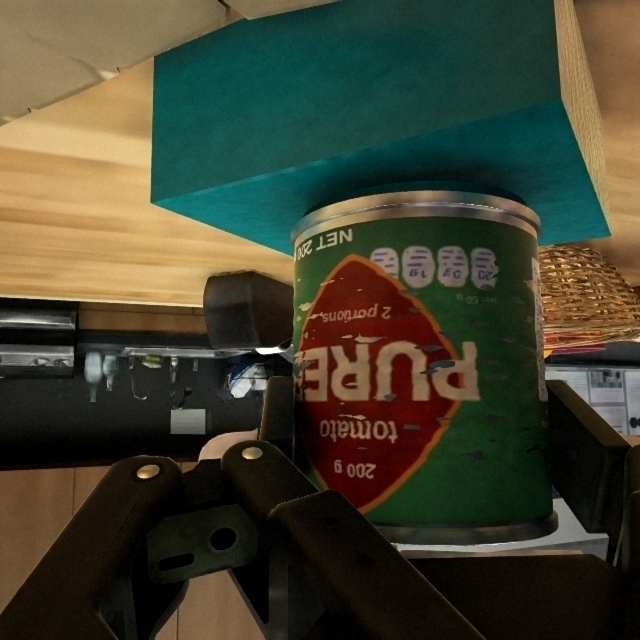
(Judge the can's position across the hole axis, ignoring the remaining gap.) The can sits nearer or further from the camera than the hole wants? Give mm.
Nearer, 18.6 mm.

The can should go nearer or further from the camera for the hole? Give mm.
Further, 18.6 mm.

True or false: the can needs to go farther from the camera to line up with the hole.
True
